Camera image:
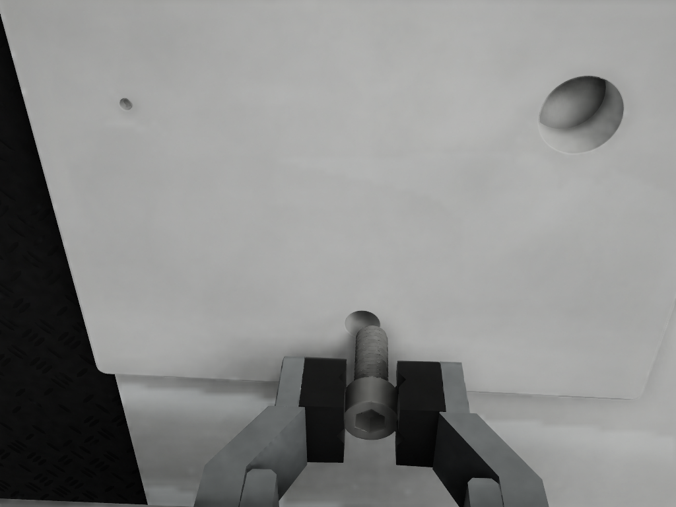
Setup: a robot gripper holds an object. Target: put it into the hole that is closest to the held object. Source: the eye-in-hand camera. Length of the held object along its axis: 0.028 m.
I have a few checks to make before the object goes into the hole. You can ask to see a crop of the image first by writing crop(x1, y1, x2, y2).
crop(280, 290, 440, 450)
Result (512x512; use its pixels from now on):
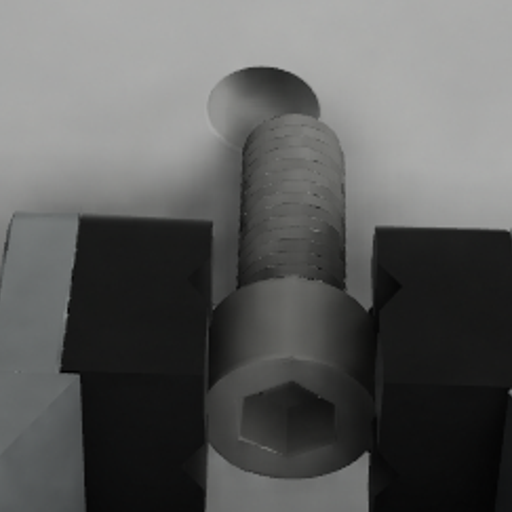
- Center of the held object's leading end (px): (293, 152)
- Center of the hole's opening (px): (263, 111)
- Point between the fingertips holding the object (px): (291, 272)
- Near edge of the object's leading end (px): (295, 113)
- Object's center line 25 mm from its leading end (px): (290, 387)
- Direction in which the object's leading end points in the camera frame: [0.05, -0.57, 0.82]
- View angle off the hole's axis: 40°
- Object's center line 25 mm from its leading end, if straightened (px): (284, 381)
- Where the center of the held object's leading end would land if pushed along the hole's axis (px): (294, 141)
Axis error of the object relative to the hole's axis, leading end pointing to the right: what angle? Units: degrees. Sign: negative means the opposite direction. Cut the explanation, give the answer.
-1
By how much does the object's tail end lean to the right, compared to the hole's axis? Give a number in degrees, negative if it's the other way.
+1
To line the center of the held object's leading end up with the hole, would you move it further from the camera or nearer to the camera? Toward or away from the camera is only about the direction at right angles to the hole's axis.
Nearer
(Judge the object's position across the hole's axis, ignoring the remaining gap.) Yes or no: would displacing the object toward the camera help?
Yes
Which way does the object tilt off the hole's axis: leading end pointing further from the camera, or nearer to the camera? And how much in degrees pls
Nearer, 1°
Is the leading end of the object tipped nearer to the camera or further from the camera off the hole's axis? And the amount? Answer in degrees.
Nearer, 1°
